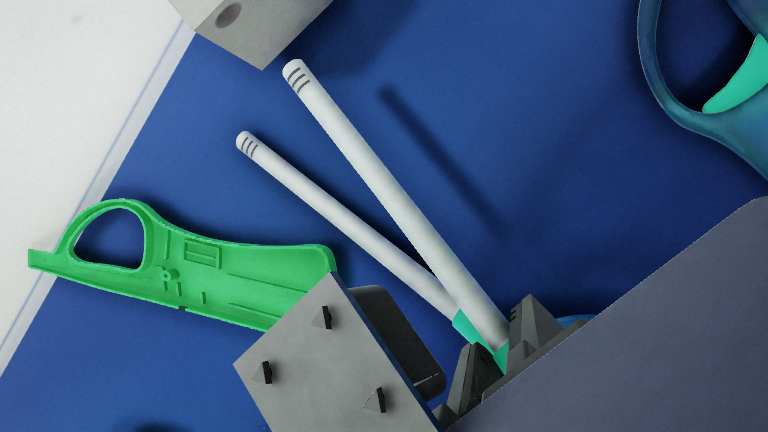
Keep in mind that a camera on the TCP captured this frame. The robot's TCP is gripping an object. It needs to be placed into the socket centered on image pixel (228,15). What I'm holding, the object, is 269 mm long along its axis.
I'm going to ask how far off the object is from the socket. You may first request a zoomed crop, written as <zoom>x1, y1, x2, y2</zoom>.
<zoom>190, 0, 360, 170</zoom>
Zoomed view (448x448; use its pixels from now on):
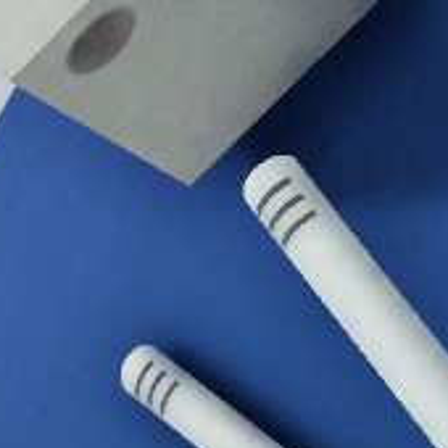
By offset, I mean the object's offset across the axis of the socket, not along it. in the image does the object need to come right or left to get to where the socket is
left
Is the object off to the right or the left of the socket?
It's off to the right.
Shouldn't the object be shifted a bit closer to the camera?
Yes
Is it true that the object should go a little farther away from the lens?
No
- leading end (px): (264, 173)
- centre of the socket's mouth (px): (102, 41)
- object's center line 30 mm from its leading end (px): (415, 354)
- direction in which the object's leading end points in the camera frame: [-0.62, -0.76, 0.21]
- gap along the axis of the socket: 19.5 mm
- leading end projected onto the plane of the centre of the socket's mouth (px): (169, 60)
